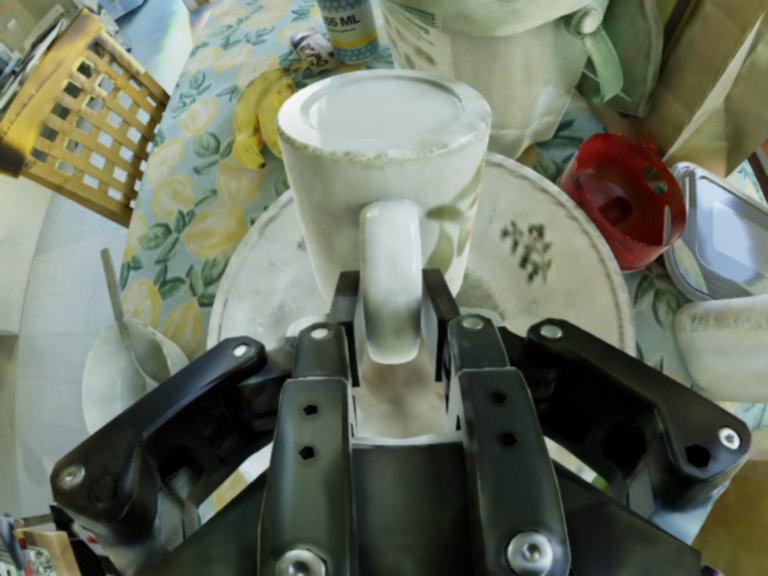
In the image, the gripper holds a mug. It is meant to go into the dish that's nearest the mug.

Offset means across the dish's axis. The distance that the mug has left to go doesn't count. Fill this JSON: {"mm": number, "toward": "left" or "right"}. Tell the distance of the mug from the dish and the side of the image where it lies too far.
{"mm": 11.9, "toward": "left"}
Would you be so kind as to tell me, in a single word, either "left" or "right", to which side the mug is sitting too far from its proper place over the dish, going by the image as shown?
left
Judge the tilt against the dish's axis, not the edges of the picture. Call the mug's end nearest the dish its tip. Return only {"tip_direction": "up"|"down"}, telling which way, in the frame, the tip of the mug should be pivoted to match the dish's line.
{"tip_direction": "up"}
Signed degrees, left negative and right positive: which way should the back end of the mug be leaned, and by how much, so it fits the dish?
-6°
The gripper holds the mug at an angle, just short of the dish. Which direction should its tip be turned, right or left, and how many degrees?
Right, 6 degrees
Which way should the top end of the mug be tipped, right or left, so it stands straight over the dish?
It should be tipped left.
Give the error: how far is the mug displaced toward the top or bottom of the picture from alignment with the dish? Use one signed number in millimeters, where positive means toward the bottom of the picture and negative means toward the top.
-32.0 mm
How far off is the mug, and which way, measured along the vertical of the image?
32.0 mm toward the top
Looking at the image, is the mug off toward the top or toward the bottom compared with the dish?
It's off toward the top of the image.
